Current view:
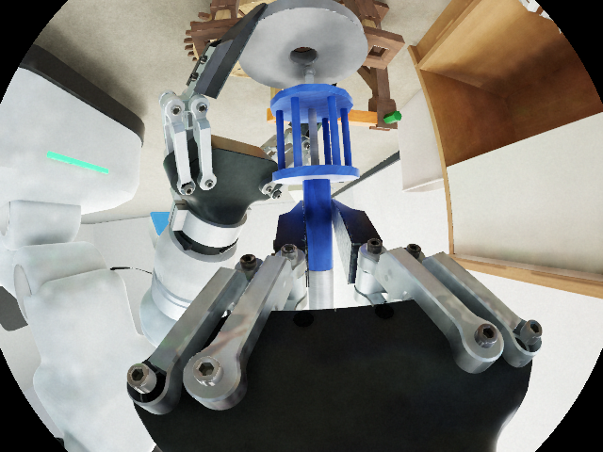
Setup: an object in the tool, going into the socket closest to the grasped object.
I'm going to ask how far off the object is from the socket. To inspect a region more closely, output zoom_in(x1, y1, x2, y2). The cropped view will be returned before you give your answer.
zoom_in(270, 10, 370, 110)
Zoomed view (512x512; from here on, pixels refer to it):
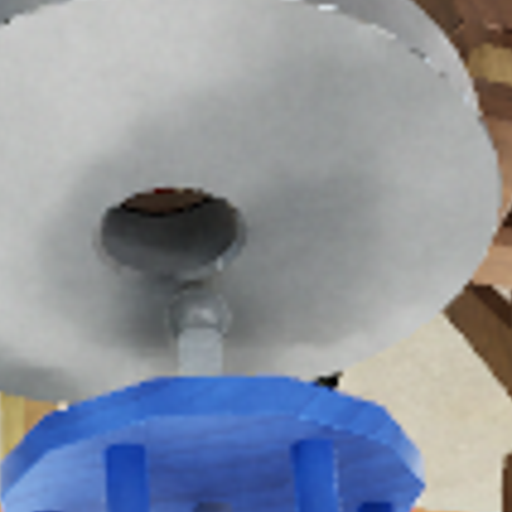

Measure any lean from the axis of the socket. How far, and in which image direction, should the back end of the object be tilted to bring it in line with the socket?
2° to the right

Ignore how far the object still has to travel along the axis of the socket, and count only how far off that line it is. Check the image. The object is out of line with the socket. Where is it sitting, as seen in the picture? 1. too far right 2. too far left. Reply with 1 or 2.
1

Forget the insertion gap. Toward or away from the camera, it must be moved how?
Toward the camera

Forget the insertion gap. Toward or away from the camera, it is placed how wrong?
Too far away from the camera

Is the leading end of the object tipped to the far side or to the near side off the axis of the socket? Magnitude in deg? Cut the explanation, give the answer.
6° to the near side

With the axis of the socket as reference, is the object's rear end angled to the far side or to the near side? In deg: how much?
6° to the far side

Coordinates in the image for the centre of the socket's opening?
(170,237)

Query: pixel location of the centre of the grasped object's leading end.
(195,293)

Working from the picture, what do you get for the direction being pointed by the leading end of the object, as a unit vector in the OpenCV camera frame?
[-0.05, -0.99, -0.11]

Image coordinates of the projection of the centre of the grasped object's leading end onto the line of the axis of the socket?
(171,249)

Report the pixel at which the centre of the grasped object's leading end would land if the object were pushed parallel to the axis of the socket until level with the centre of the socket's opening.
(193,281)

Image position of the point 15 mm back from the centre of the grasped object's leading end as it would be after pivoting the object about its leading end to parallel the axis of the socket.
(206,382)
